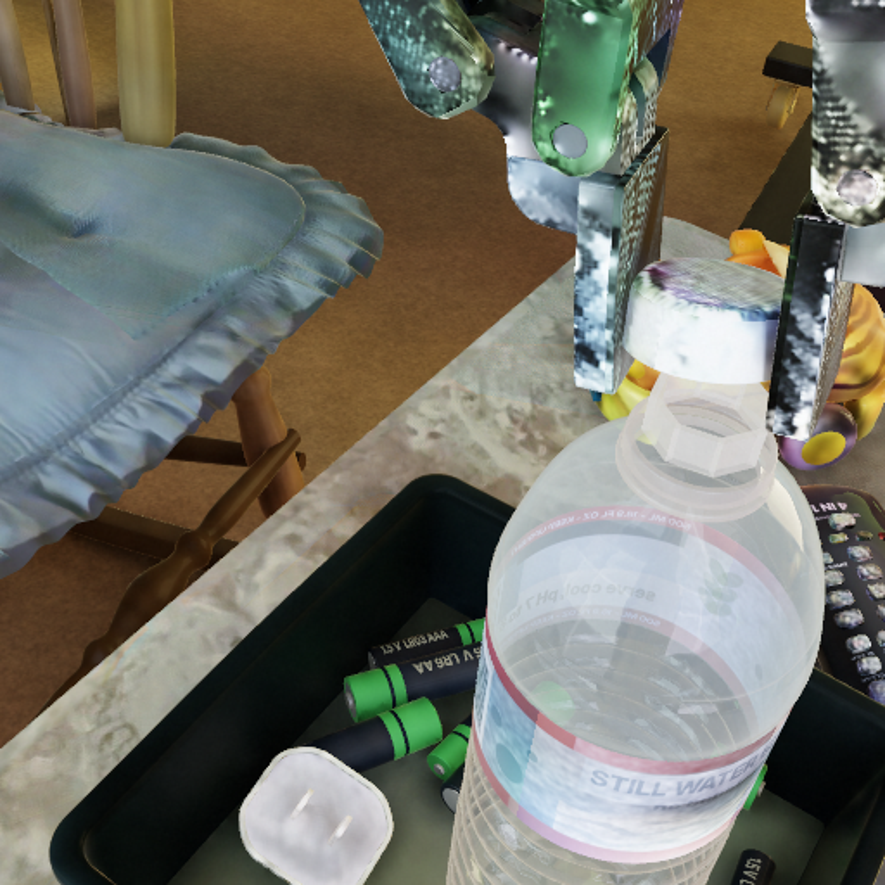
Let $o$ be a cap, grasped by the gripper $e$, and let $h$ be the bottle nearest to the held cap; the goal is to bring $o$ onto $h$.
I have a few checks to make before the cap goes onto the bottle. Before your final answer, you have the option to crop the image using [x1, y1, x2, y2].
[550, 270, 850, 570]
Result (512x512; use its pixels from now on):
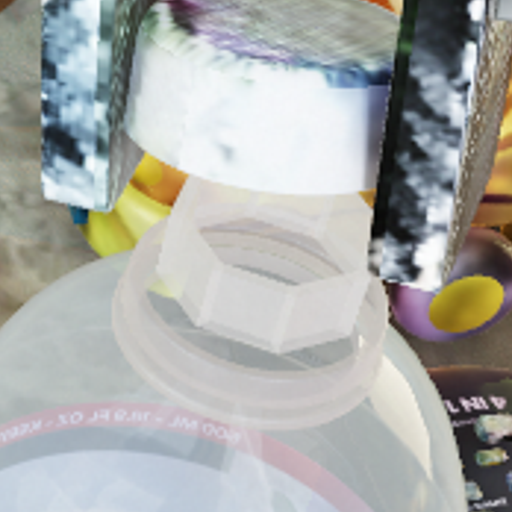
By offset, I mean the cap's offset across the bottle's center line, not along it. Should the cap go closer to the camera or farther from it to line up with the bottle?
Farther
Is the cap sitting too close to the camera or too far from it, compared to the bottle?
Too close
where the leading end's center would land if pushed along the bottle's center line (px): [233, 249]
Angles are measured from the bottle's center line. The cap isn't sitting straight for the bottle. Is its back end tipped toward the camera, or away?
Away
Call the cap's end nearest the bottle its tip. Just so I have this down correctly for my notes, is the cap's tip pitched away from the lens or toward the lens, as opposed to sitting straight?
Toward
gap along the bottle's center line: 14.3 mm
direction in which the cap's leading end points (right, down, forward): [-0.06, 0.88, 0.46]
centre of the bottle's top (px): [279, 221]
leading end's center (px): [266, 134]
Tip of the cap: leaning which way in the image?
Right
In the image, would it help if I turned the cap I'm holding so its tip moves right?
No
